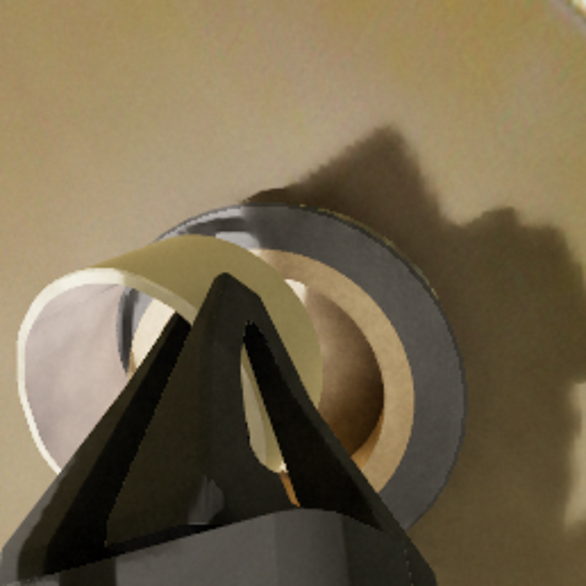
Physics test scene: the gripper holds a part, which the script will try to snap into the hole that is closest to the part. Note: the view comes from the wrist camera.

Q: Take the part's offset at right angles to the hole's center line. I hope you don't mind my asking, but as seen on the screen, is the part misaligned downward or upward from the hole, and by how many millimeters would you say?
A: Upward, 17 mm
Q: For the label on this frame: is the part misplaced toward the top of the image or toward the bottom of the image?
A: Top
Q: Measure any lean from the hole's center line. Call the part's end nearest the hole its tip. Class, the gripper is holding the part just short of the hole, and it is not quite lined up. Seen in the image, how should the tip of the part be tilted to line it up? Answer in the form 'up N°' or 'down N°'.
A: down 9°
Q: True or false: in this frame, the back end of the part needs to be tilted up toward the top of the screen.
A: True
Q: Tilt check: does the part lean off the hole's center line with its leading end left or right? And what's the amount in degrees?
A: 10° right
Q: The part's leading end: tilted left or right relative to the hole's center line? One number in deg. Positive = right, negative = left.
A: +10
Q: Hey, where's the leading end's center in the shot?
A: (205, 354)
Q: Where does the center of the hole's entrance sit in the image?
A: (258, 394)
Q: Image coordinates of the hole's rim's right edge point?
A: (384, 408)
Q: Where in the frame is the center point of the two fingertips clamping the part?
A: (222, 294)
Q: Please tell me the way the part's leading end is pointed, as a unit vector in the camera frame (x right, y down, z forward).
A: [0.50, -0.30, 0.81]
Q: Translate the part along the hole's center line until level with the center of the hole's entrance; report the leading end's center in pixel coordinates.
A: (217, 345)
